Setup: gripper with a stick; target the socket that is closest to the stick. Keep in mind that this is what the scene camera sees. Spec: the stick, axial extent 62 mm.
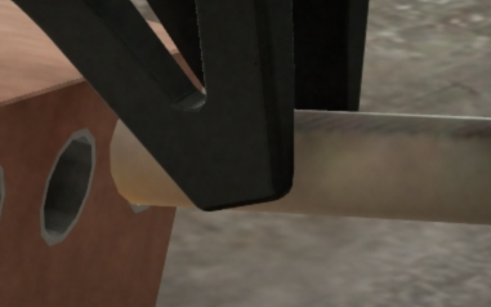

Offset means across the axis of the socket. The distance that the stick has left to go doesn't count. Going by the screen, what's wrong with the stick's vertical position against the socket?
It's high
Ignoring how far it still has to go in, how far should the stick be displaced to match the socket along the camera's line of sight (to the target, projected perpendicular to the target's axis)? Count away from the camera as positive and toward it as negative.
+3.7 mm
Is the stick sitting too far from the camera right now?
No
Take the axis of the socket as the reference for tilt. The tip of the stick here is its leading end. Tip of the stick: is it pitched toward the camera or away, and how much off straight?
Away, 16°
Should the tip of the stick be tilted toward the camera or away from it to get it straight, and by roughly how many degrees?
Toward the camera, 16°
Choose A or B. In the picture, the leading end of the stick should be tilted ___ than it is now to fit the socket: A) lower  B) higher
B
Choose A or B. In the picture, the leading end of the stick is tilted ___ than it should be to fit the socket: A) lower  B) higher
A
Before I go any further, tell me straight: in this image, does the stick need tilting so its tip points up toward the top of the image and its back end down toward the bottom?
Yes
